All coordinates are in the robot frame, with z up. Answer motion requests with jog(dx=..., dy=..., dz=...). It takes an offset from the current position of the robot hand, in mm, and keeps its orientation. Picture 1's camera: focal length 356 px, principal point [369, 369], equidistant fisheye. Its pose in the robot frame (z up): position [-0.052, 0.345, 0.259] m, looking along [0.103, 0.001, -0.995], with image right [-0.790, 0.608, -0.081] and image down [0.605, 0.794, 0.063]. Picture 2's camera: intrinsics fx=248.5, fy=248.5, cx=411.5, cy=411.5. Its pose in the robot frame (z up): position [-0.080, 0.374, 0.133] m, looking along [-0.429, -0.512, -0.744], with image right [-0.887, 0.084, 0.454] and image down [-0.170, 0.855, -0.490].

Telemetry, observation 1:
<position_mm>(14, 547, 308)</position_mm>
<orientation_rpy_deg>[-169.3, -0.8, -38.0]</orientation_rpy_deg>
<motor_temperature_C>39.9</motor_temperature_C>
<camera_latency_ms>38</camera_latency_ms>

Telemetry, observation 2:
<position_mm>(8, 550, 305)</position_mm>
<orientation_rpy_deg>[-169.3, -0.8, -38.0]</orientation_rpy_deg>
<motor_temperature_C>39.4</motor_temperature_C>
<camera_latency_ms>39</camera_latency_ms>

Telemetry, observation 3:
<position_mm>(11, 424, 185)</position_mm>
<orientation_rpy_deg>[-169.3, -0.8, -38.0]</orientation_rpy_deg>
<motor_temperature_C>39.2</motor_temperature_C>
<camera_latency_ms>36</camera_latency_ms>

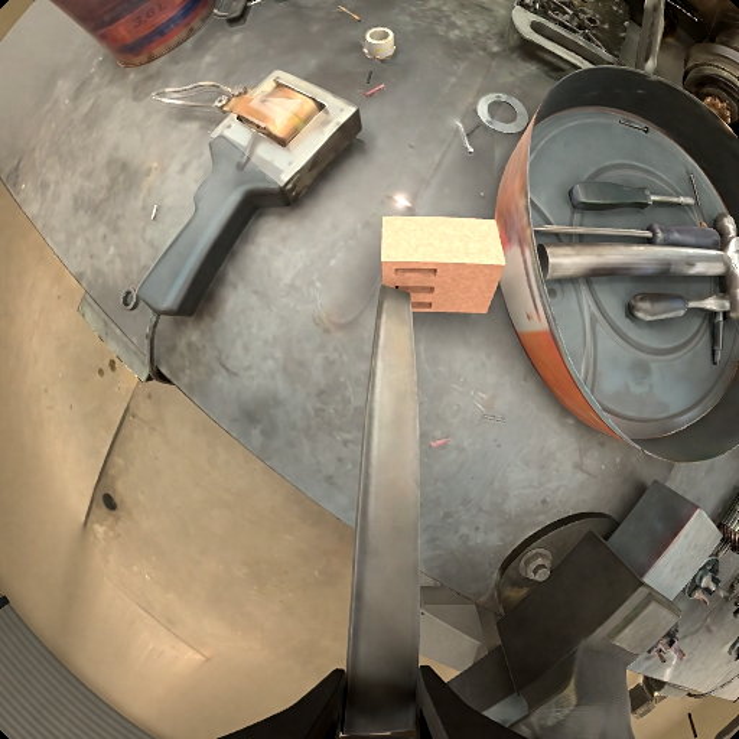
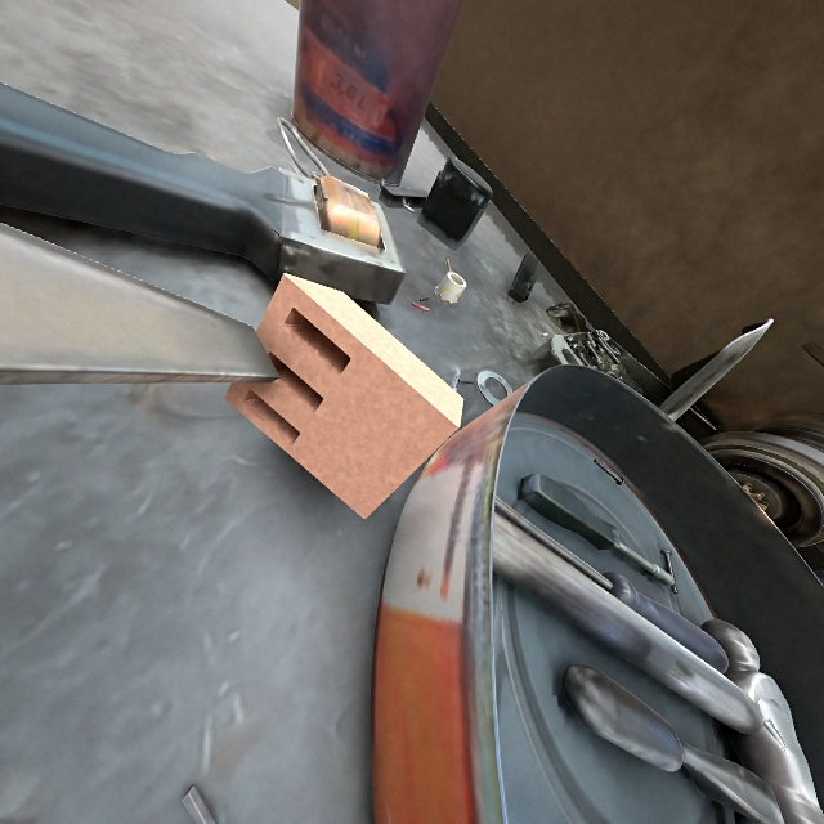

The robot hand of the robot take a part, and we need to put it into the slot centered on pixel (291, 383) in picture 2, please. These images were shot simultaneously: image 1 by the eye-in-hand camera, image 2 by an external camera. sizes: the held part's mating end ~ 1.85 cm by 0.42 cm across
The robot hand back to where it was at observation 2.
jog(dx=-3, dy=126, dz=120)

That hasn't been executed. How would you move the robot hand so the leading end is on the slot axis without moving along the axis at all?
jog(dx=-8, dy=7, dz=-2)

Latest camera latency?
36 ms
